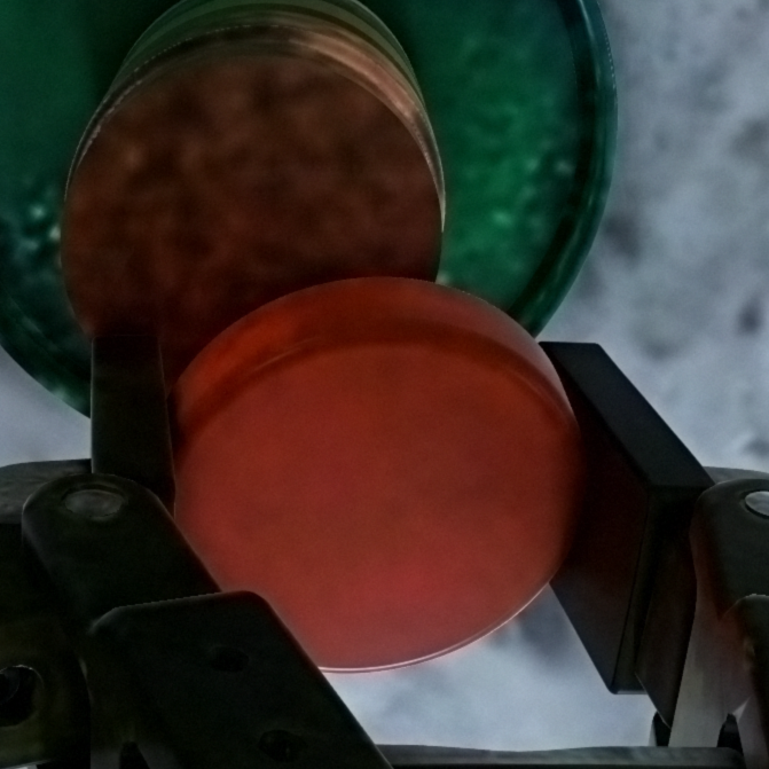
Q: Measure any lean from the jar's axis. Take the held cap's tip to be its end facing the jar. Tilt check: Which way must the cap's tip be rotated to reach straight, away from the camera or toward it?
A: The tip must be rotated 9° away from the camera.

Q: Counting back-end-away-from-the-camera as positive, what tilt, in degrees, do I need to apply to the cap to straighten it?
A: -9 degrees

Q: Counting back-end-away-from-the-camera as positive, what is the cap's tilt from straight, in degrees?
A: 9 degrees

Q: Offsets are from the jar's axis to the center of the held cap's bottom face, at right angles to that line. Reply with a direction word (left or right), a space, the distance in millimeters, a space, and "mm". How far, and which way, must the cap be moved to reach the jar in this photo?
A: left 9.4 mm

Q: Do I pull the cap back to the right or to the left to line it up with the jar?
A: left

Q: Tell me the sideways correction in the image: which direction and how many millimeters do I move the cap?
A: Left, 9.4 mm

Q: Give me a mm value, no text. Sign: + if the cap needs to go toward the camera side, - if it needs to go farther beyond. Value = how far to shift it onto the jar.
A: 21.1

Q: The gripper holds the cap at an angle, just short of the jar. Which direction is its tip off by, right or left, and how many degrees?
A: Left, 4 degrees

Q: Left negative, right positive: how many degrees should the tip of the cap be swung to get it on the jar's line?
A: 4°

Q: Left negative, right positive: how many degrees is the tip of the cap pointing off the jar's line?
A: -4°
